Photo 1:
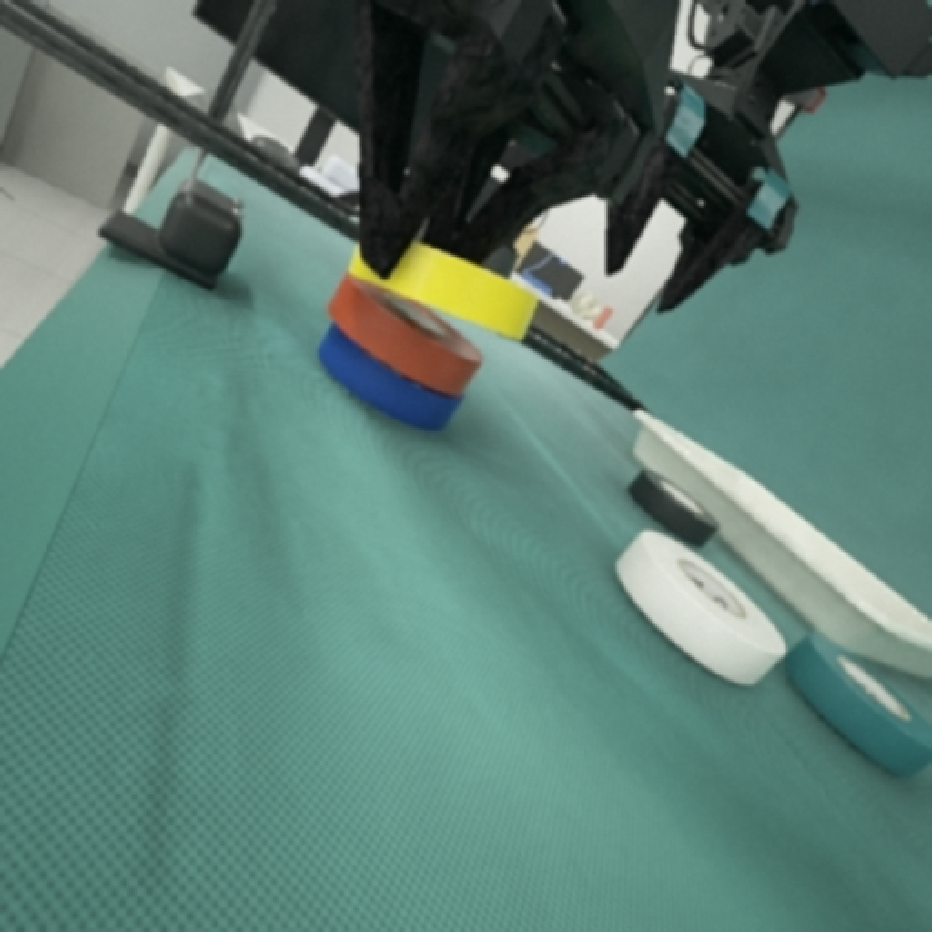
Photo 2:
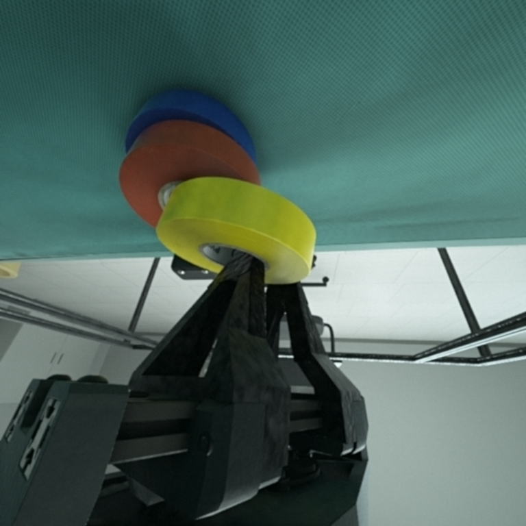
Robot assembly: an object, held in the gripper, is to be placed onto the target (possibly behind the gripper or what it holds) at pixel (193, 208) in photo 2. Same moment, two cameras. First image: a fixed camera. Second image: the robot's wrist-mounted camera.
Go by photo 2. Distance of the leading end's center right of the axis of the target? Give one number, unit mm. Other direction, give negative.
+28.4
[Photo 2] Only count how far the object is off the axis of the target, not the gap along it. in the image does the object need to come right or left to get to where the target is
left
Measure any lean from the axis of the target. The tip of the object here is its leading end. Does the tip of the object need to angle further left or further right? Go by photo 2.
Further left
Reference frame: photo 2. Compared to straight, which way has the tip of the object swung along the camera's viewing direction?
Toward the camera
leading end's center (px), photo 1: (436, 307)
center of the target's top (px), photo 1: (418, 315)
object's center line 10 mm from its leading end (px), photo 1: (445, 284)
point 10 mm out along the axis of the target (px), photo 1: (429, 296)
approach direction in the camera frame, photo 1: [-0.55, 0.78, 0.31]
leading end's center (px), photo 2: (243, 227)
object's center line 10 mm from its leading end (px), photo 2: (238, 244)
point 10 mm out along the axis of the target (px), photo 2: (189, 221)
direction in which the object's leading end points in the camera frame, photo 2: [0.22, -0.92, 0.32]
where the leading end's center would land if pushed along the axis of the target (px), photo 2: (245, 212)
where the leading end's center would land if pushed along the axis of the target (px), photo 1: (422, 330)
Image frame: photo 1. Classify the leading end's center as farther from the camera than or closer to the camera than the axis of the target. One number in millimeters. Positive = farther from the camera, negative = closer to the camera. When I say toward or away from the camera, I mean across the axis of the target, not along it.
-29.2
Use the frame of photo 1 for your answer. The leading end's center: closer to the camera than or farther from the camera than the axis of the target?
closer
